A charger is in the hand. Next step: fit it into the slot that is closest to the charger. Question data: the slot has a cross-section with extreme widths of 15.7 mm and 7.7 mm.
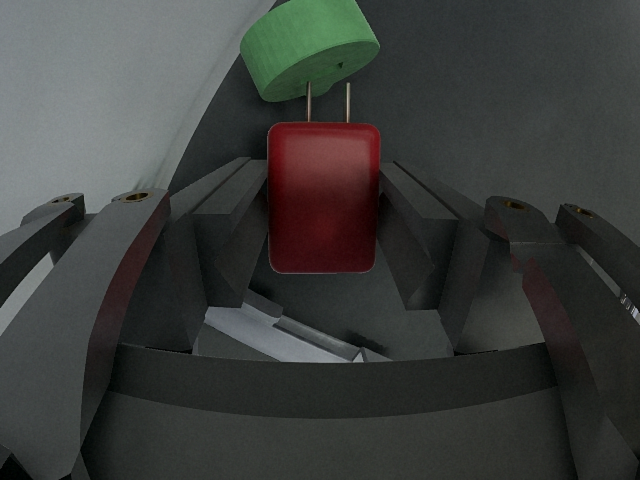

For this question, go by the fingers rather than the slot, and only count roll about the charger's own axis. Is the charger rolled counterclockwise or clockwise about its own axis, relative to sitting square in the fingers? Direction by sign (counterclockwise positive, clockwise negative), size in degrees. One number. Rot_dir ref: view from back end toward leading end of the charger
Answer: -3
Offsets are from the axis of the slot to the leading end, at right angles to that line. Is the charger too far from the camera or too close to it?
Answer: Too close to the camera, by 2 mm.
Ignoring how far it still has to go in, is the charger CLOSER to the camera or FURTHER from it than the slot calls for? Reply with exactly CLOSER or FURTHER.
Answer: CLOSER
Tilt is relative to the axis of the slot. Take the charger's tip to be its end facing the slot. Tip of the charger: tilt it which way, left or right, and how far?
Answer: 25° to the left
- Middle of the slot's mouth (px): [321, 73]
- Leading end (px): [327, 83]
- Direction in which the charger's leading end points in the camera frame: [0.01, -0.97, -0.26]
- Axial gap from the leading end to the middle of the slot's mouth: 0.005 m
